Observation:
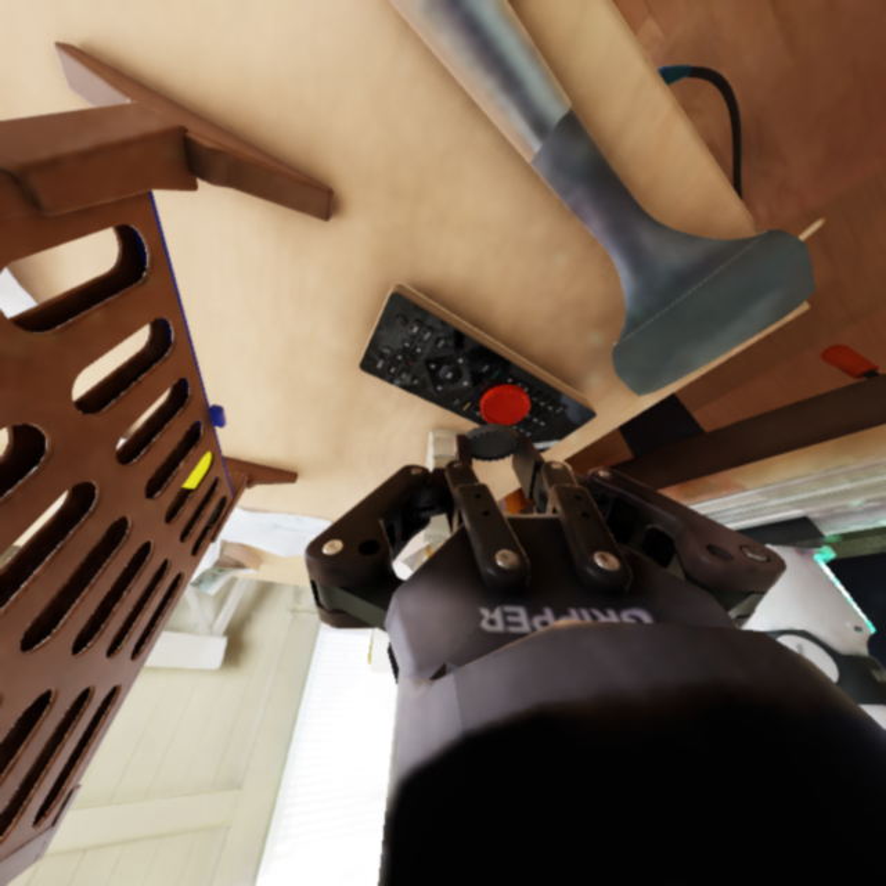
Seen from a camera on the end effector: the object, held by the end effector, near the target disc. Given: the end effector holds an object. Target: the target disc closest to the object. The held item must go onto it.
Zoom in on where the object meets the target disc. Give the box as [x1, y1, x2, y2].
[400, 370, 570, 540]
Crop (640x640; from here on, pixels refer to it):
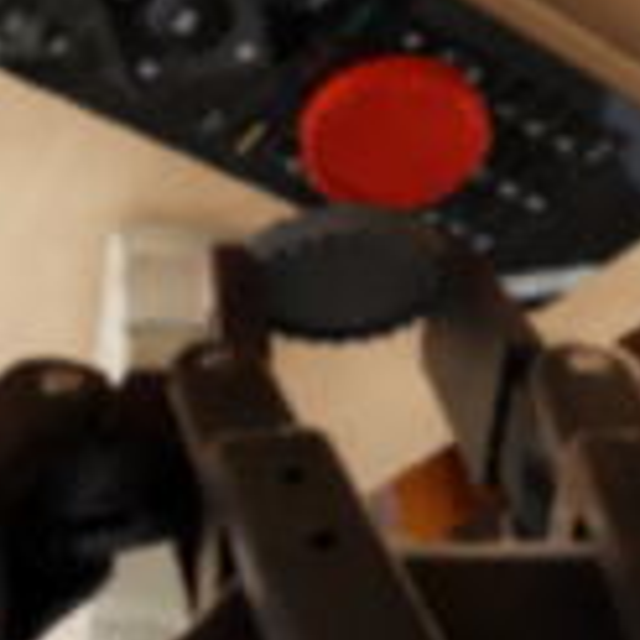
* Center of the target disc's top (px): (395, 149)
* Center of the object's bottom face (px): (340, 261)
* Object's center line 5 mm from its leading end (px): (342, 288)
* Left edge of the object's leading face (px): (238, 275)
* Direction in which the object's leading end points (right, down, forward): [0.01, -0.84, 0.55]
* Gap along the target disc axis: 28.5 mm
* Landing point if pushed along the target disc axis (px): (325, 140)
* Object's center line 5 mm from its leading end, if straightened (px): (342, 286)
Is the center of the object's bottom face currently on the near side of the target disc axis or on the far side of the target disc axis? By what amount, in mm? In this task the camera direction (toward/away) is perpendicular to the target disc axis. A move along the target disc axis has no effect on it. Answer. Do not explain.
Near side, 5.1 mm
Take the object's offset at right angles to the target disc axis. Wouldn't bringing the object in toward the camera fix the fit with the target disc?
No
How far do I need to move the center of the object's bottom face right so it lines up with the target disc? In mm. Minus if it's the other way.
11.8
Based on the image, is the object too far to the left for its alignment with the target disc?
Yes
